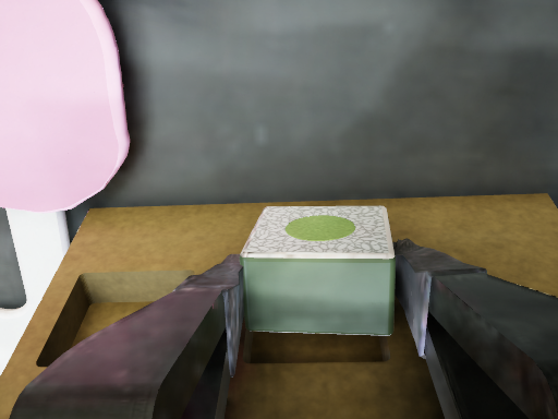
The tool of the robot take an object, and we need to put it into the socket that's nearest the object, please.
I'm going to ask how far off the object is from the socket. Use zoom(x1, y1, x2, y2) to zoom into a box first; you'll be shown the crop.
zoom(150, 139, 430, 419)
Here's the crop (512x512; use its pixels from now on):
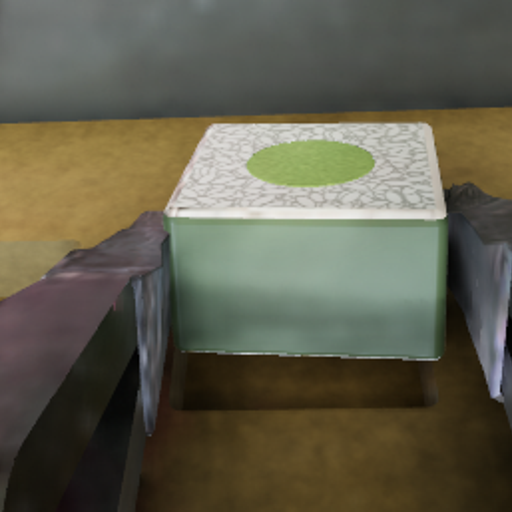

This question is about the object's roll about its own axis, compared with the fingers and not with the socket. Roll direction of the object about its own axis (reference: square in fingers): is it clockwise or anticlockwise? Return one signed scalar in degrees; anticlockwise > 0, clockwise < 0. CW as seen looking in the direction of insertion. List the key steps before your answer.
Across its leading end, its midline runs from [193, 284] to [438, 290]
Square in the fingers, that would run from [192, 292] to [436, 282]
So it's rolled about 7° clockwise
So: -7

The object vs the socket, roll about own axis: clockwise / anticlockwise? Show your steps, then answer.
Across its leading end, its midline runs from [193, 284] to [438, 290]
Matched to the socket, that would run from [192, 290] to [437, 284]
So it's rolled about 5° clockwise
So: Clockwise

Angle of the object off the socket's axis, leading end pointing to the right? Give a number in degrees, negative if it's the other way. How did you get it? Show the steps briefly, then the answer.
Leading end at [314, 287]
20 mm back along its center line: [310, 170]
If it were straight, that would be at [312, 185]
The difference has a component of 0.6 px to the left
At about 6.92 px/mm, that's 0.6 / 6.92 = 0.1 mm
Its rear end leans asin(0.1 / 20) = 0° that way
So: 0

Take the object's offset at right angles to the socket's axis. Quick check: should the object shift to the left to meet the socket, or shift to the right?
It should shift to the left.

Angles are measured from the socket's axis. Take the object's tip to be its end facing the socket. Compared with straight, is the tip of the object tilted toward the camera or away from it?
The tip is tilted 12° toward the camera.

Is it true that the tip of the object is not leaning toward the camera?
No
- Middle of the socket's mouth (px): [299, 313]
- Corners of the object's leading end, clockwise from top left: [211, 227], [433, 231], [445, 363], [171, 354]
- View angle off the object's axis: 58 deg
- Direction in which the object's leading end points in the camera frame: [0.05, 0.92, 0.39]
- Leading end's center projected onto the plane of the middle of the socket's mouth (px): [314, 312]
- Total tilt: 12 deg
